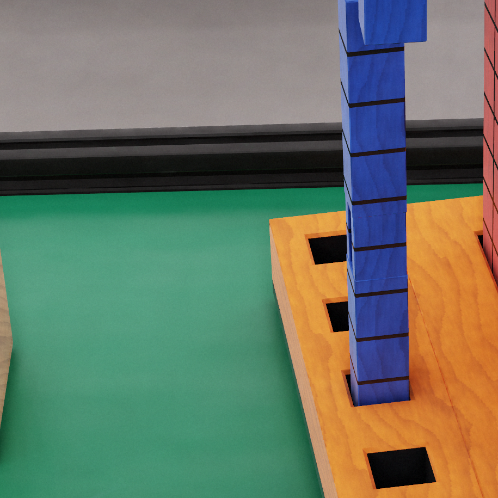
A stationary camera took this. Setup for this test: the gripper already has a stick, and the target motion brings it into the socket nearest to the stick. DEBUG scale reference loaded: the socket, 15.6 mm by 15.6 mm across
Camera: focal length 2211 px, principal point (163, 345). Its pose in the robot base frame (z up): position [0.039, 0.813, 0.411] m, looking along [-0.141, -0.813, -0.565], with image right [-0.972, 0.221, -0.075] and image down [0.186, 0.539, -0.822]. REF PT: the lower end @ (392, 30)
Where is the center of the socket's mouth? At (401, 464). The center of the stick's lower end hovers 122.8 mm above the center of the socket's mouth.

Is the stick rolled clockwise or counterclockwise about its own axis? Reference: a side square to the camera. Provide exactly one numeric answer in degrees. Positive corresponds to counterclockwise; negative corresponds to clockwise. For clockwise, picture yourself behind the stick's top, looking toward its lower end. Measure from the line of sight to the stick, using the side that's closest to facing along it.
+6.3
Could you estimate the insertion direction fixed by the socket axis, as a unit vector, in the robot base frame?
[0.00, 0.00, -1.00]
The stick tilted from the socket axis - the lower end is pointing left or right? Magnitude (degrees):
Left, 0.9 degrees
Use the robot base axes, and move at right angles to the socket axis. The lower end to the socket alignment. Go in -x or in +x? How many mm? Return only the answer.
+x, 0.6 mm
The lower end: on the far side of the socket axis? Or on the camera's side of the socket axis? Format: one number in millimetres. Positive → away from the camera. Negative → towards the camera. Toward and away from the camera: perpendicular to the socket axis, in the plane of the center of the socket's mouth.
+2.8
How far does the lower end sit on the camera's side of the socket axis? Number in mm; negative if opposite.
-2.8
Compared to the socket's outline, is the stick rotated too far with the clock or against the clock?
with
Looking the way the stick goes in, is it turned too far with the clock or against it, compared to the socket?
With it
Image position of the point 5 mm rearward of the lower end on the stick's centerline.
(392, 10)
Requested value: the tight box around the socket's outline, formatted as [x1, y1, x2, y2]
[364, 442, 438, 488]
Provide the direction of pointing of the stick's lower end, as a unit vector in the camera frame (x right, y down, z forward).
[0.06, 0.83, 0.56]
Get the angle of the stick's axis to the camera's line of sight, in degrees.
63.7 degrees
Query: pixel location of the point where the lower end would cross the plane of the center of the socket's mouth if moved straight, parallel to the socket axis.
(400, 458)
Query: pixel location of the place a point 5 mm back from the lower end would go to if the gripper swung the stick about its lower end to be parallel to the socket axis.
(391, 10)
